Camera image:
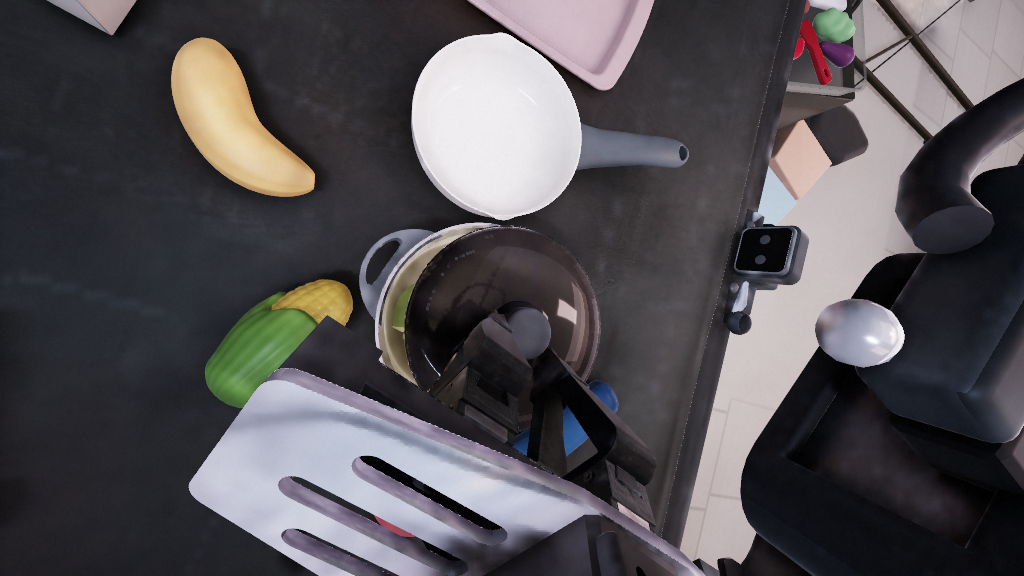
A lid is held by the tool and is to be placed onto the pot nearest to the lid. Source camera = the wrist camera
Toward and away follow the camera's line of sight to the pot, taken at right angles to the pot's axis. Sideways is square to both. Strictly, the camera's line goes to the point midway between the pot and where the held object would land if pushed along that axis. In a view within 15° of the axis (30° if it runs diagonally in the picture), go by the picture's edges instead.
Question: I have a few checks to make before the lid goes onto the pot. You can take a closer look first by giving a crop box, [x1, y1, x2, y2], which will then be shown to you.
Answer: [210, 90, 650, 530]
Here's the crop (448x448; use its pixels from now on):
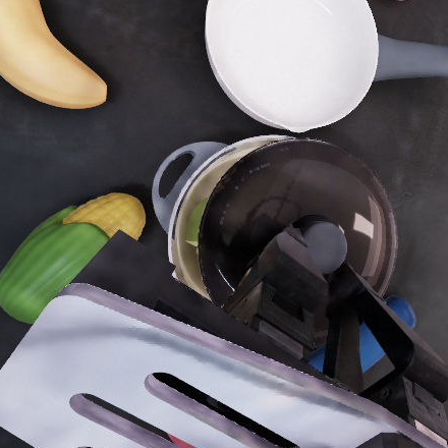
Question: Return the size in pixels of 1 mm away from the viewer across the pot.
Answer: 1.7
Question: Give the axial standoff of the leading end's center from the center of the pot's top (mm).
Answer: 3.6 mm
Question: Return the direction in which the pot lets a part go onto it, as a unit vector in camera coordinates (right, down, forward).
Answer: [-0.34, -0.01, 0.94]
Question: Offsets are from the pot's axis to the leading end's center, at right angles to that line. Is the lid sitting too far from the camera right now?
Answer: Yes
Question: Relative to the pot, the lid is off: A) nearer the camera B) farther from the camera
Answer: B
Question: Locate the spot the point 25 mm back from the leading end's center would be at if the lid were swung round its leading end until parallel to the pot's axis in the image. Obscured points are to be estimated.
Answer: (320, 247)
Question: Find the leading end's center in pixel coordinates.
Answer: (303, 242)
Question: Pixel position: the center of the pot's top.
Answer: (279, 240)
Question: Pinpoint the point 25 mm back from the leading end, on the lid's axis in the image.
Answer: (320, 246)
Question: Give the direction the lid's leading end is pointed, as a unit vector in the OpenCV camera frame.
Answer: [-0.35, 0.02, 0.94]
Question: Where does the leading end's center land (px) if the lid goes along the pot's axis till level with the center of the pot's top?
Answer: (301, 241)
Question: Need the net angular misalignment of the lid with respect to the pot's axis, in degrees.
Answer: 2 deg
